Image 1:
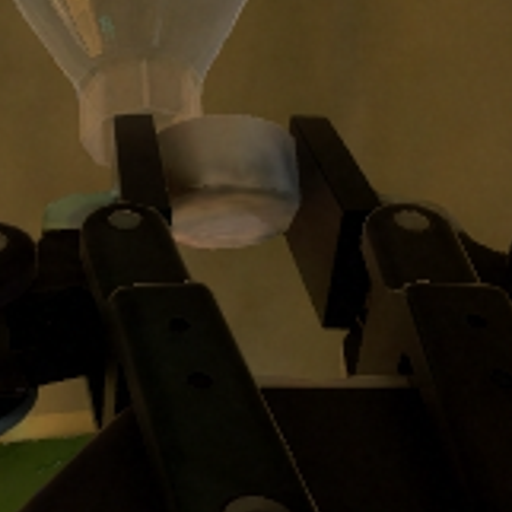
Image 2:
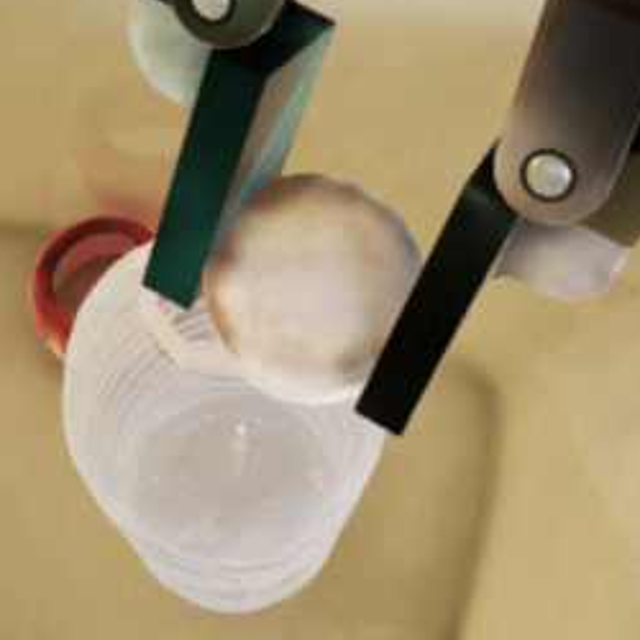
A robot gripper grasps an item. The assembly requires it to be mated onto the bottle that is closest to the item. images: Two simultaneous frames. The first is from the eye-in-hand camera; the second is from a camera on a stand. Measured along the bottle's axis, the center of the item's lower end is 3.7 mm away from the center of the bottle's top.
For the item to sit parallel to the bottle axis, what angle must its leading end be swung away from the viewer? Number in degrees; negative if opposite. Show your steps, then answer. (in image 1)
If it were straight, the item would be seen about 58° from end-on
It's seen about 62° from end-on
Its tail end leans 62 - 58 = 4° away from the viewer, so its leading end points toward the viewer
Answer: 4

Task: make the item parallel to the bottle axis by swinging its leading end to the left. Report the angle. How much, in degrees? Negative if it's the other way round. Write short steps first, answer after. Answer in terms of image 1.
Leading end at (218, 150)
10 mm back along its center line: (221, 199)
If it were straight, that would be at (222, 198)
The difference has a component of 1.4 px to the left
At about 5.66 px/mm, that's 1.4 / 5.66 = 0.2 mm
Its tail end leans asin(0.2 / 10) = 1° that way, so its leading end points to the right
Answer: 1

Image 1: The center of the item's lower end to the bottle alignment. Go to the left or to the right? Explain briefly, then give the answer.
Leading end at (218, 150), bottle at (142, 141)
Gap along the axis ≈ 3.7 mm
Pushed straight on, it lands at (216, 134)
Its miss has a component of 74.6 px to the right
Scale that way ≈ 5.4 px/mm
Offset = 74.6 / 5.4 = 13.8 mm
Answer: Left

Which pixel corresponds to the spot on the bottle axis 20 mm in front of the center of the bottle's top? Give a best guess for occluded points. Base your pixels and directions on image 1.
(147, 235)

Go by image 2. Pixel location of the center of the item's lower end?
(312, 304)

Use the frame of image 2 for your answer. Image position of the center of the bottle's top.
(219, 279)

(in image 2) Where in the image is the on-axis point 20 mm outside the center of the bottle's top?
(216, 221)

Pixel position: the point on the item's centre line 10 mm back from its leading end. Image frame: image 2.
(313, 281)

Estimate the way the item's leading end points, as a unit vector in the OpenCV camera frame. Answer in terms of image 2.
[-0.02, 0.35, 0.94]

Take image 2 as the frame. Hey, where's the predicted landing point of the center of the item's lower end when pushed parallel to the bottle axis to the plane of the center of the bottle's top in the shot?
(311, 313)
